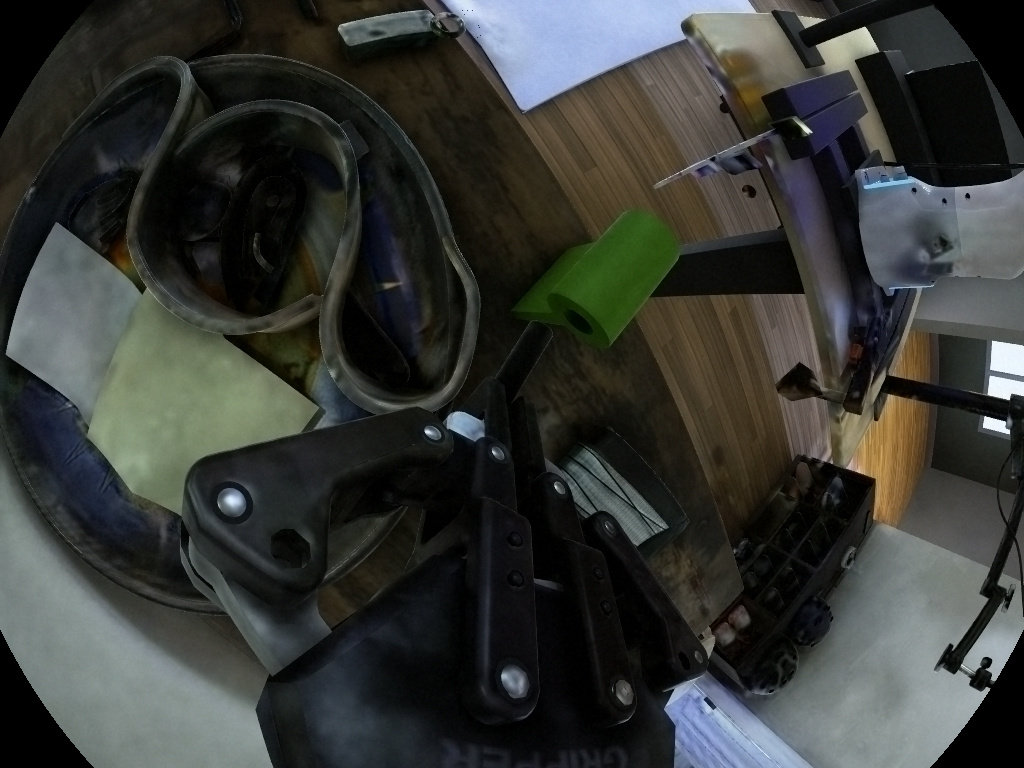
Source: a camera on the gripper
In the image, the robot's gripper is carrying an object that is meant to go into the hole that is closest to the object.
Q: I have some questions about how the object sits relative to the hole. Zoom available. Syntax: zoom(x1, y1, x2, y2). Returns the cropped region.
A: zoom(440, 250, 610, 420)
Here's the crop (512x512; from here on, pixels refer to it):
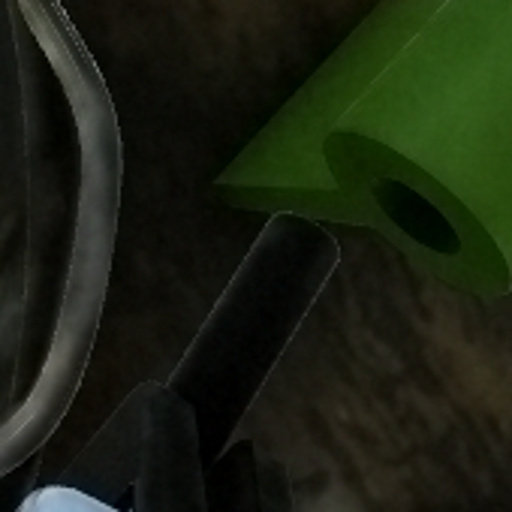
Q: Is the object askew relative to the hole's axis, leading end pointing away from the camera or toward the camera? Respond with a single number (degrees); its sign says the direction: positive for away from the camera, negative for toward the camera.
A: -2
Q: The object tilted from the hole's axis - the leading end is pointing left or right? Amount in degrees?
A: Left, 9°
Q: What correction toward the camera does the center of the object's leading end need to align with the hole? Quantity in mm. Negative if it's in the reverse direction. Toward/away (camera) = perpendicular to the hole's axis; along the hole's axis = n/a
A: -3.0
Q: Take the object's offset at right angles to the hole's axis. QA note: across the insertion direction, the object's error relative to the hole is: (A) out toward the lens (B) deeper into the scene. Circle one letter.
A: A
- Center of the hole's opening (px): (414, 216)
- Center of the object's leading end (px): (311, 228)
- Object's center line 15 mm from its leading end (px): (248, 328)
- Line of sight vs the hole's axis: 71°
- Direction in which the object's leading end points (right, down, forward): [0.53, -0.85, 0.07]
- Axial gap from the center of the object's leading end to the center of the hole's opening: 11.2 mm
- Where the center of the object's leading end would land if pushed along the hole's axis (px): (367, 164)
